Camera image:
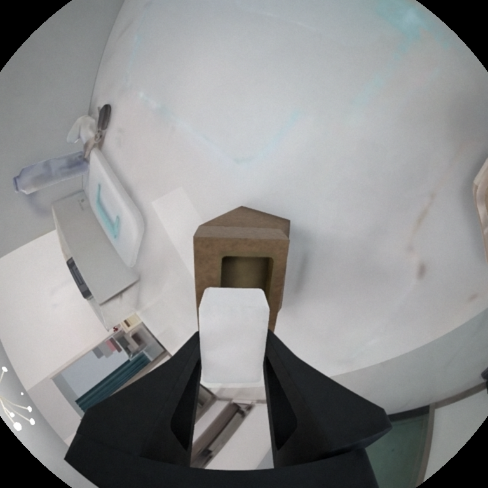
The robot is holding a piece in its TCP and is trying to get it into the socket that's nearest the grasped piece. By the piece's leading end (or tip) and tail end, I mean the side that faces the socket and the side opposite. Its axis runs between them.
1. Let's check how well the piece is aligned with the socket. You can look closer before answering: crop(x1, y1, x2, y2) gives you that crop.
crop(150, 210, 310, 370)
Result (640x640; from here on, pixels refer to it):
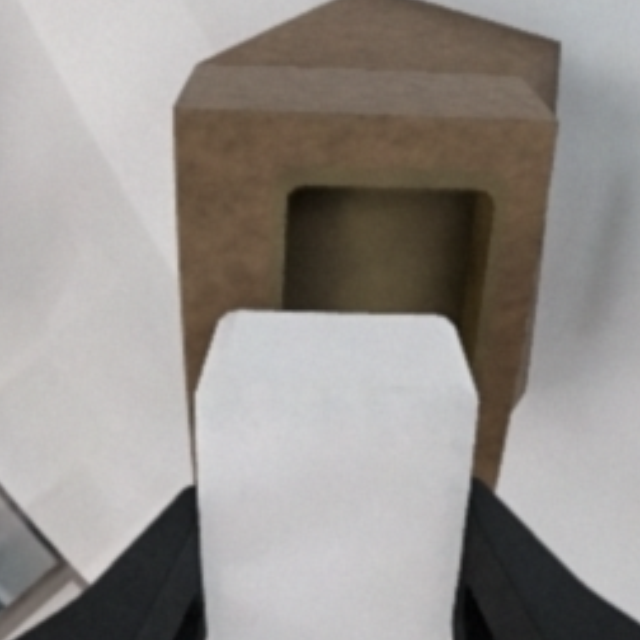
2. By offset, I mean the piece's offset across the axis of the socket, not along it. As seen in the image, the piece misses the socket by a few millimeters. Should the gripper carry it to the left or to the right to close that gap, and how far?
To the right, 10.0 mm
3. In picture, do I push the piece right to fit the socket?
Yes
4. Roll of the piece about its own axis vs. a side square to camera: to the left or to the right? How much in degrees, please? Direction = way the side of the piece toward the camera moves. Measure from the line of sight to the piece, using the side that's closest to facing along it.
Right, 1 deg
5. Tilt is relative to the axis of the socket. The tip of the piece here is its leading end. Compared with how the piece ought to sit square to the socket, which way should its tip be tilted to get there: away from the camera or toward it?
Toward it
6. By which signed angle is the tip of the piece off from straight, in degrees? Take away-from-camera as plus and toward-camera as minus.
+9°
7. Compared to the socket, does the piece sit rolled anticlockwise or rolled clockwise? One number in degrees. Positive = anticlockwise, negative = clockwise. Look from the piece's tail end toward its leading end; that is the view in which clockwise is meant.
1
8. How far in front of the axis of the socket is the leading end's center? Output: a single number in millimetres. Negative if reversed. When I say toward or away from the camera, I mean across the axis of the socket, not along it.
-4.2
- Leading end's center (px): (328, 471)
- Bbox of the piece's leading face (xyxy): [211, 305, 454, 599]
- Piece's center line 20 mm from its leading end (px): (328, 555)
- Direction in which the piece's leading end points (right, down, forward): [-0.05, -0.18, 0.98]
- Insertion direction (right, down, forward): [-0.07, -0.34, 0.94]
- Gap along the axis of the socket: 31.4 mm
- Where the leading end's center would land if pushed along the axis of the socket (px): (324, 354)
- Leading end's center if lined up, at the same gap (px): (394, 446)
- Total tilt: 9 deg
